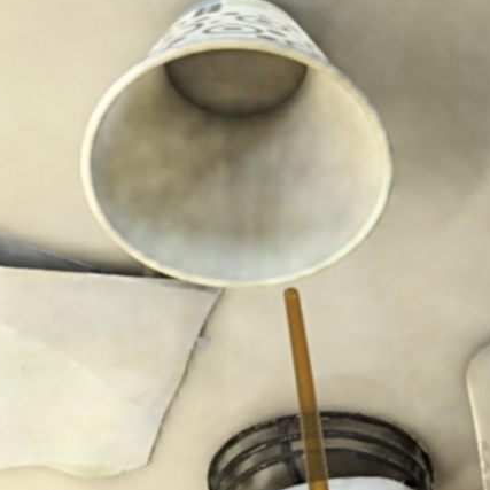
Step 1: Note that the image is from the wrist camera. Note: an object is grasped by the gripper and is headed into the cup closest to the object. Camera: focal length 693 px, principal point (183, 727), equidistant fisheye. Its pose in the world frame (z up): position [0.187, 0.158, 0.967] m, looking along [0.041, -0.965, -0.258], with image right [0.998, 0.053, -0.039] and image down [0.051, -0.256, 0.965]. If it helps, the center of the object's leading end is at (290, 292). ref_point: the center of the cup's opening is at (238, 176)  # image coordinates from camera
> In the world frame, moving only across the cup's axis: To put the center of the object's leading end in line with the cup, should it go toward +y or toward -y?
+y
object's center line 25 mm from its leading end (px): (298, 341)
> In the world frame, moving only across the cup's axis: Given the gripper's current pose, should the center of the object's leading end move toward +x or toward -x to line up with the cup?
-x
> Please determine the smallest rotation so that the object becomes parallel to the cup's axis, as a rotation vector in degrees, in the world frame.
[5, -1, 0]
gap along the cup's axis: 16 mm
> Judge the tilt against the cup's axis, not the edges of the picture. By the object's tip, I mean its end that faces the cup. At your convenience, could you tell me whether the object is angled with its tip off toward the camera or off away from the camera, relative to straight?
Away
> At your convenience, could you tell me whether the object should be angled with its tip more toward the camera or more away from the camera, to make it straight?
Toward
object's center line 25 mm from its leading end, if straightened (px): (295, 346)
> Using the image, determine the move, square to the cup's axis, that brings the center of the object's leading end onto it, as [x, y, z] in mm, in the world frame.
[-18.7, 30.1, 0.0]
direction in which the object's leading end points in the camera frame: [0.01, -0.94, 0.34]
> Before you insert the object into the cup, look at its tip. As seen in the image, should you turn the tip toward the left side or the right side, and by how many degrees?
The right side, 2 degrees
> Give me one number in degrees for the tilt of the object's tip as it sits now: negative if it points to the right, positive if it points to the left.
+2°
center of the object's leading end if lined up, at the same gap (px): (239, 204)
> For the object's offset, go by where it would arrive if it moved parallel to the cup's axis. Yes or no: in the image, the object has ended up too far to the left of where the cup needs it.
No
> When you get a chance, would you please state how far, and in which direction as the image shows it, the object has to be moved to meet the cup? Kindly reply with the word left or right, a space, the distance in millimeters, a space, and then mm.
left 13 mm
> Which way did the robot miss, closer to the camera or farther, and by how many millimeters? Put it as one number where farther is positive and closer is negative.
+33 mm
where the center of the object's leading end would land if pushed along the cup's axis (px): (288, 261)
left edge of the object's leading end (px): (282, 292)
